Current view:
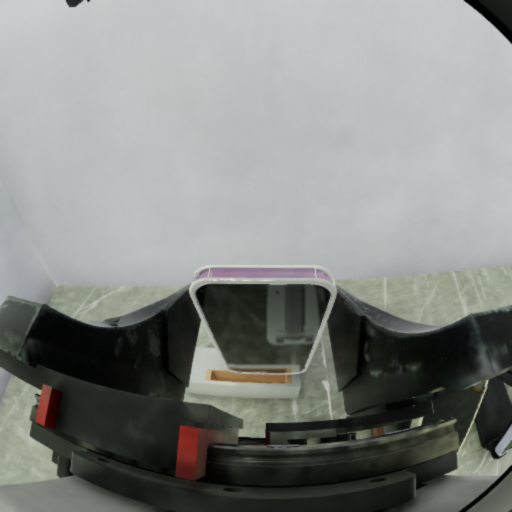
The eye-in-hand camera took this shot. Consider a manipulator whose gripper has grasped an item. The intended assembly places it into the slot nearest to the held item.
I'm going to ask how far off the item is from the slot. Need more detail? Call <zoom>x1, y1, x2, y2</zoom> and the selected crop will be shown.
<zoom>150, 190, 380, 420</zoom>
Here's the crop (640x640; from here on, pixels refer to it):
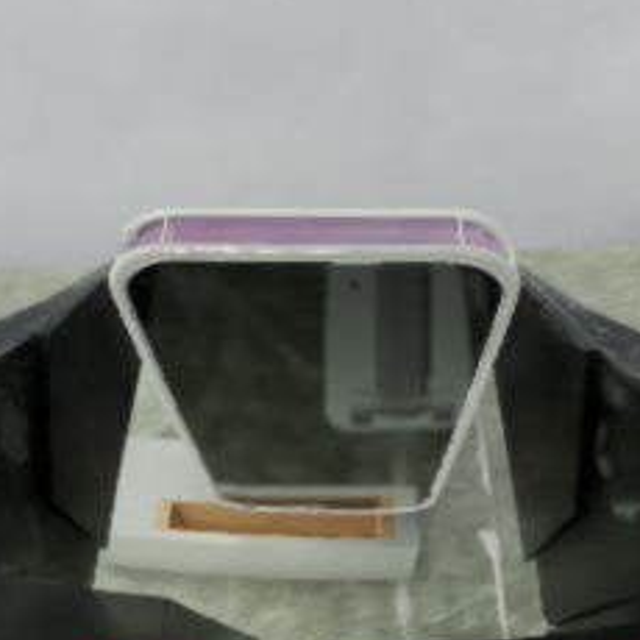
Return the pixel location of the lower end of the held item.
[324, 500]
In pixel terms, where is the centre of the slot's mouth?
[273, 520]
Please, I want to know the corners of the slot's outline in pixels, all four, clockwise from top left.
[172, 501], [379, 507], [380, 536], [167, 528]
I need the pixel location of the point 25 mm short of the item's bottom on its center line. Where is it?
[323, 478]
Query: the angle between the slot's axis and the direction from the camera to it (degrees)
22
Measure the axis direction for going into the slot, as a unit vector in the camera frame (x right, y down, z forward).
[0.08, 0.75, 0.65]
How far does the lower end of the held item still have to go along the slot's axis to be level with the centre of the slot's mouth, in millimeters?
Unclear from this far: probably 0 to 24 mm. A closer look would settle it.
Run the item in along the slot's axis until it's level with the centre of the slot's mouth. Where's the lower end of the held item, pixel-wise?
[324, 508]
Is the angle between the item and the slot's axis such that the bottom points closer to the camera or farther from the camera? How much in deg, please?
6° farther
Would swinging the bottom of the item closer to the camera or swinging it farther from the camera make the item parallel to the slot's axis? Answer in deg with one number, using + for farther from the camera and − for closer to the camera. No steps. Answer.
-6
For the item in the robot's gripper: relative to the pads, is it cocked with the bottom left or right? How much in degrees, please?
0°
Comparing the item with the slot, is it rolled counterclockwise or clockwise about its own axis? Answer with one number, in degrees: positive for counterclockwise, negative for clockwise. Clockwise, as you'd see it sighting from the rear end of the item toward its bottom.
0
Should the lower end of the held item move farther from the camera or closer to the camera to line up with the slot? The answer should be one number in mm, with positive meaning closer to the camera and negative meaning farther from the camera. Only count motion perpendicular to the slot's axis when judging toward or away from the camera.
1.0
